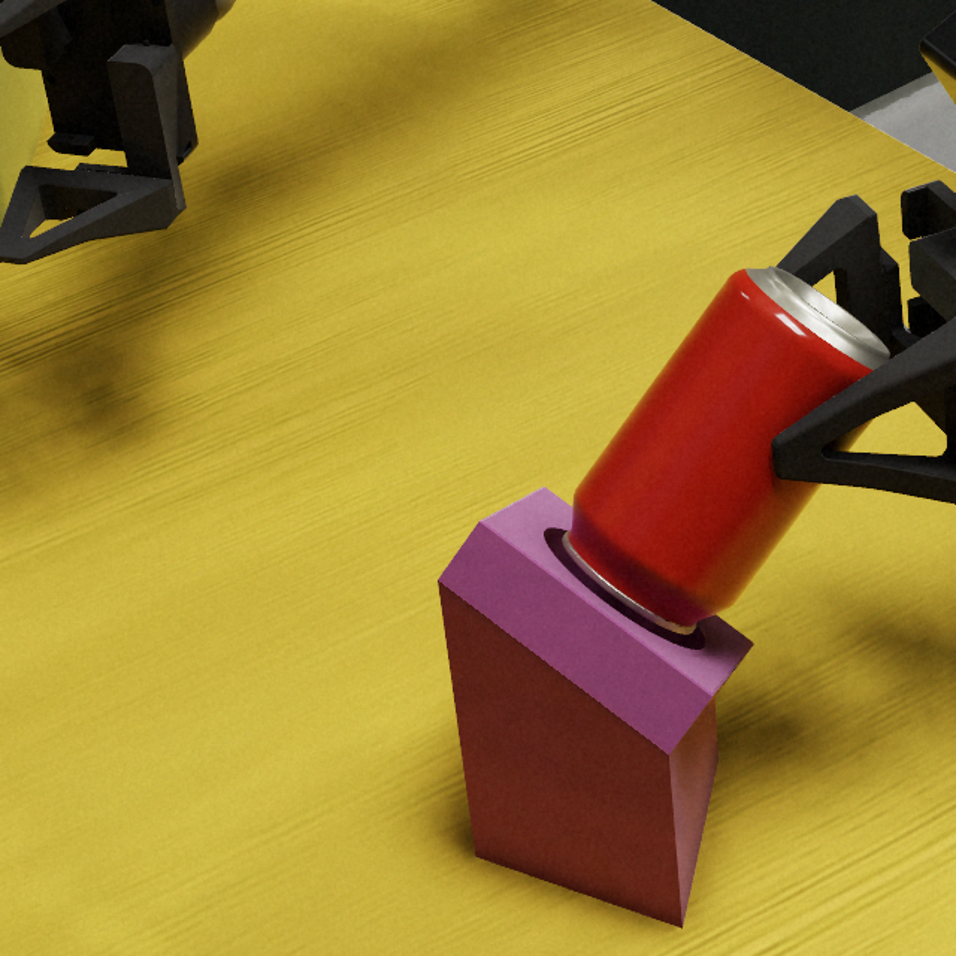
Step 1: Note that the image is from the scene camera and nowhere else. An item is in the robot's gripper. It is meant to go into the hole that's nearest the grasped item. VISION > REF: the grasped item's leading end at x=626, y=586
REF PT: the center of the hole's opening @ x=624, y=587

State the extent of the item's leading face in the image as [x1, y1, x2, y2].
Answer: [560, 536, 691, 636]

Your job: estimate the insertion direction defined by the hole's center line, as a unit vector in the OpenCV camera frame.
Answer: [-0.56, 0.80, 0.23]

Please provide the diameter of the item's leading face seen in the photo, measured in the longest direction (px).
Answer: 161

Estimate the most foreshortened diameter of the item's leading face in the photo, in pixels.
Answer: 36

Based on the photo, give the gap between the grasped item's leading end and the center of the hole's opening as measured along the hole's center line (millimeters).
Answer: 2.3

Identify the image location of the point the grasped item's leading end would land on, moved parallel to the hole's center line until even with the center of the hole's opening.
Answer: x=622, y=591

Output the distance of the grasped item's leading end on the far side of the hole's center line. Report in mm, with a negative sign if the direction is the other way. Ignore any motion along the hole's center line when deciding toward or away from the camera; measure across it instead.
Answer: -6.4

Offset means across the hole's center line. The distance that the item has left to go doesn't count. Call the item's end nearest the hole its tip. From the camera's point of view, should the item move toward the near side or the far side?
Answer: Toward the far side.

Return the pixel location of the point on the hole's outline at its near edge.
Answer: x=611, y=606

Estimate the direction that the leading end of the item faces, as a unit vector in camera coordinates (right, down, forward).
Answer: [-0.56, 0.80, 0.22]

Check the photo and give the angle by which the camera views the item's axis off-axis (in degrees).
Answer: 77

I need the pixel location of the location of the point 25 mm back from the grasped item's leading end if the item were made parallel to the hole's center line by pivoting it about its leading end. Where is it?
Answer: x=669, y=526

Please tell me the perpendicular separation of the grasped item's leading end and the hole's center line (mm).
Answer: 6.4
